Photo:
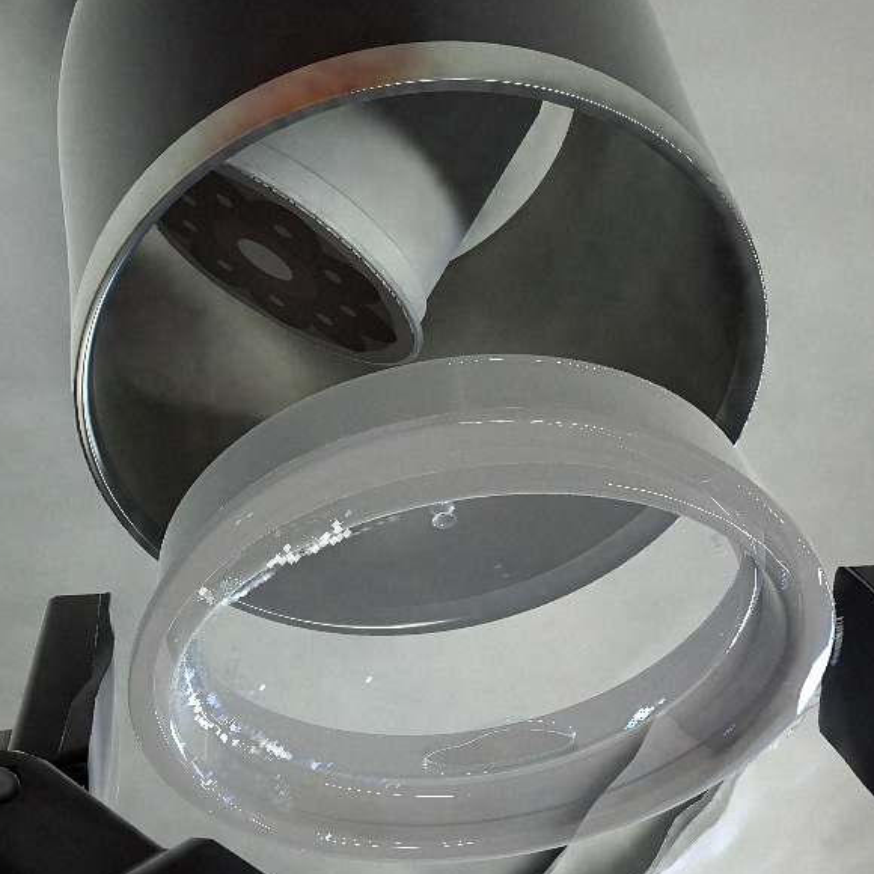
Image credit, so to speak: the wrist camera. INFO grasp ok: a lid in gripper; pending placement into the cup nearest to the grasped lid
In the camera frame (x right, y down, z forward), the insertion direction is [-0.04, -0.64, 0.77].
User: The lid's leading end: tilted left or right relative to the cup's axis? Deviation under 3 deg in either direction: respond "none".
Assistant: none
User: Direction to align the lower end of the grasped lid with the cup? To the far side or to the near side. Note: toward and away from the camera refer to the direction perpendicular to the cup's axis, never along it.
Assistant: Near side
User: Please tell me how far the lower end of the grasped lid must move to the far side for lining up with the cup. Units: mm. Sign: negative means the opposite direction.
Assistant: -22.9
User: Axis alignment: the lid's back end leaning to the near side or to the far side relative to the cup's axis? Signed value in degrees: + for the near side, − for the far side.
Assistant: -5.8
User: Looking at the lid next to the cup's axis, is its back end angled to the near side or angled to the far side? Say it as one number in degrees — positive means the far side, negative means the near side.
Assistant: 5.8
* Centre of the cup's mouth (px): (419, 400)
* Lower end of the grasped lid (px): (456, 574)
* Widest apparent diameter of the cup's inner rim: 667 px
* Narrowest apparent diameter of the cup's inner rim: 520 px
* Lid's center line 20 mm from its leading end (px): (483, 715)
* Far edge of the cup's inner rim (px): (468, 619)
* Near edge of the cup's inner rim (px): (351, 103)
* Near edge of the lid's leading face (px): (406, 361)
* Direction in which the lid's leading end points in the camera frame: [-0.04, -0.71, 0.70]
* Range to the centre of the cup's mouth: 16.0 cm
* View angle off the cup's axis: 38.8 deg
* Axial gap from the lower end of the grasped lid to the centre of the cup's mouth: 5.8 mm
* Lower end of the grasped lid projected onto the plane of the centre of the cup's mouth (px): (448, 541)
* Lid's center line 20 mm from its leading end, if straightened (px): (485, 704)
